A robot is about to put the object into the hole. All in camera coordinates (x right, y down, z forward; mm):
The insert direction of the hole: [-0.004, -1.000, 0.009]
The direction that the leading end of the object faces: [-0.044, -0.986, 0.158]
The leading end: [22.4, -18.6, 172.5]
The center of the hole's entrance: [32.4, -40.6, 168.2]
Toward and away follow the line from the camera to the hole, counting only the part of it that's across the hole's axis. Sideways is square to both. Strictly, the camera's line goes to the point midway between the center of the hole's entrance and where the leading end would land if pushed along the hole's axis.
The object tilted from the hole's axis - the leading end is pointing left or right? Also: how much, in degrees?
4° left
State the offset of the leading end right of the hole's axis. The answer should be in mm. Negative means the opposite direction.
-10.7
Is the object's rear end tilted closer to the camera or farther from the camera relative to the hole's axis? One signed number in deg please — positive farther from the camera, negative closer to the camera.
-8
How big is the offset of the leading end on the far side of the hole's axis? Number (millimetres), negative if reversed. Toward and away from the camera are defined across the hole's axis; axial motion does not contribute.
2.8
